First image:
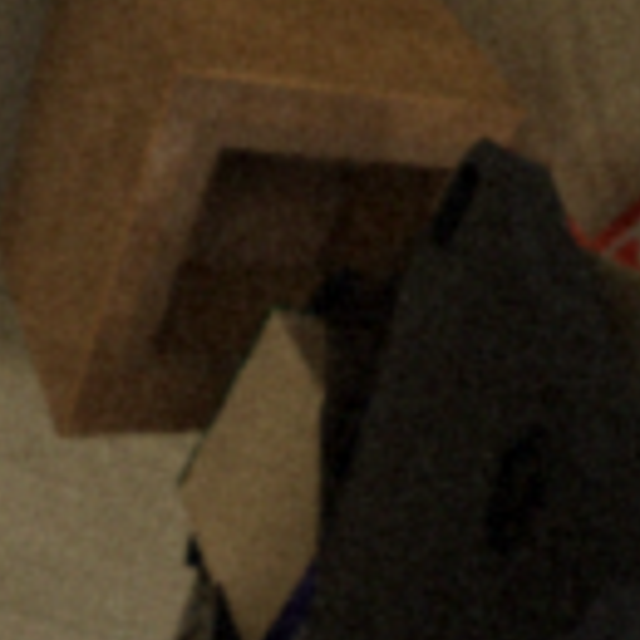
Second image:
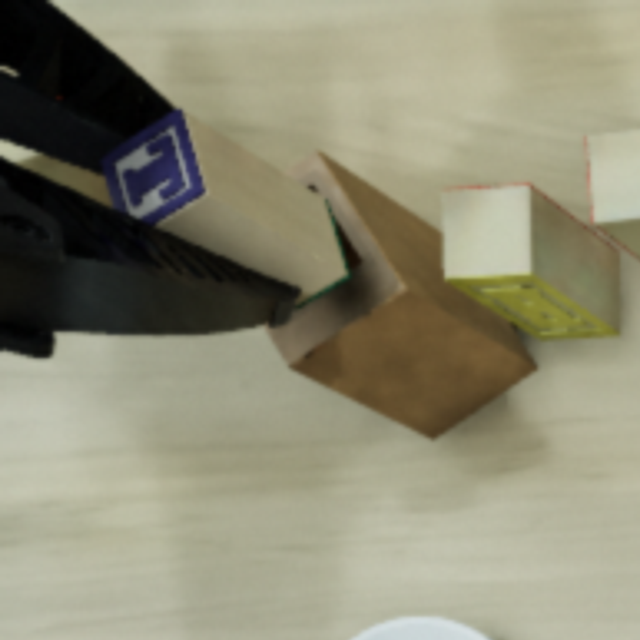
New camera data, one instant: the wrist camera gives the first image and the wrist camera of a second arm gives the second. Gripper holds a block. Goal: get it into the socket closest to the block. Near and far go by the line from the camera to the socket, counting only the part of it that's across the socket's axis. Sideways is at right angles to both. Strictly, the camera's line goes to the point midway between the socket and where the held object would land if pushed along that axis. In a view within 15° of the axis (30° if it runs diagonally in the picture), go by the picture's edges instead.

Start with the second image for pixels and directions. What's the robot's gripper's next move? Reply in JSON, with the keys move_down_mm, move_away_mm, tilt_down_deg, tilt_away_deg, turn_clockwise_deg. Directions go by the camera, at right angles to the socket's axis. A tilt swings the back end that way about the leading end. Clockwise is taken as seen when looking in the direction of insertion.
{"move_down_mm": -2.4, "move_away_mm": 18.0, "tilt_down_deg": 0, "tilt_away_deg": -7, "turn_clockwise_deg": -10}
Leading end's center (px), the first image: (320, 415)
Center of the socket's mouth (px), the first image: (299, 261)
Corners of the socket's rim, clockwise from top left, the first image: (219, 147), (452, 168), (362, 352), (147, 354)
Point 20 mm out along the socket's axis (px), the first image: (362, 377)
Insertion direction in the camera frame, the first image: [-0.40, -0.71, 0.59]
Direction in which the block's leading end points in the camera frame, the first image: [-0.38, -0.63, 0.68]
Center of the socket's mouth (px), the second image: (298, 249)
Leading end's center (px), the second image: (302, 261)
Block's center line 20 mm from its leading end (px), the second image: (204, 205)
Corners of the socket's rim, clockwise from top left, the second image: (233, 237), (312, 183), (363, 261), (283, 315)
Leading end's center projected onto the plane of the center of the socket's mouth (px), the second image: (341, 283)
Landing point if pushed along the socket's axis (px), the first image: (295, 364)
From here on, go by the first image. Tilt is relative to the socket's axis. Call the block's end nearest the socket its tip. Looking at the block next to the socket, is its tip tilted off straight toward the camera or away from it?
Its tip is tilted off away from the camera.
